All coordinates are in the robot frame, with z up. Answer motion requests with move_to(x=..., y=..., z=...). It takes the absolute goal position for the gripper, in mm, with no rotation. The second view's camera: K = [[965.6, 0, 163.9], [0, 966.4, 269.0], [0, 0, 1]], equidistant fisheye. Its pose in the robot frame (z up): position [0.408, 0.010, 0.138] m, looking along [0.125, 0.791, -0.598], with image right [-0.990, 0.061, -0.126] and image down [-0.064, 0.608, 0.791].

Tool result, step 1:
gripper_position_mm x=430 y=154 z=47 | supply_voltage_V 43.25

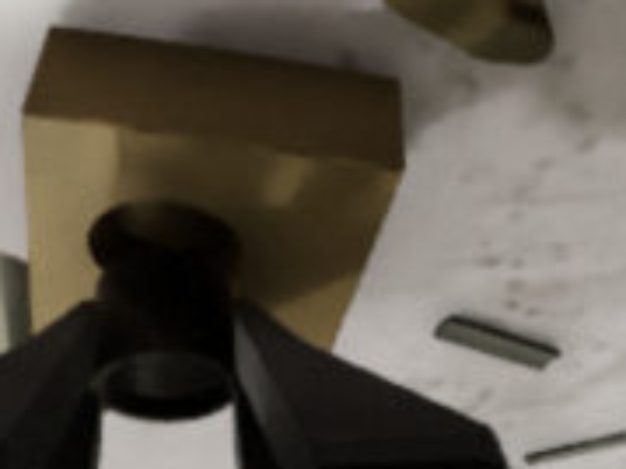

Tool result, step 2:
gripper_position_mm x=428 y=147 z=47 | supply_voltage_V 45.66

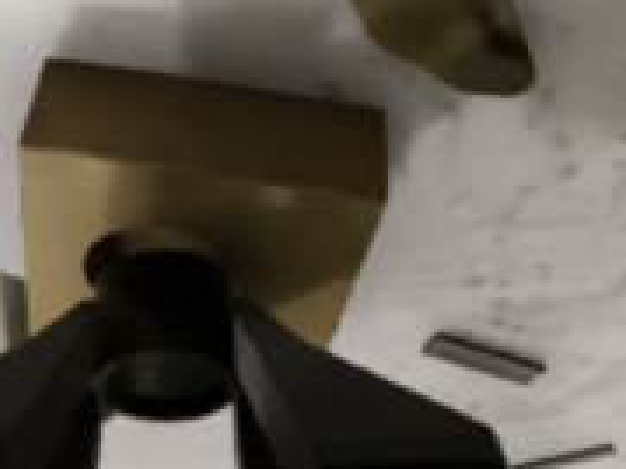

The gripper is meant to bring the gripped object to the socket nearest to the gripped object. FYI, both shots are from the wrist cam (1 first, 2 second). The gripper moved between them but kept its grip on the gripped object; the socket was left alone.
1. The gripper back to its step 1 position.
move_to(x=430, y=154, z=47)
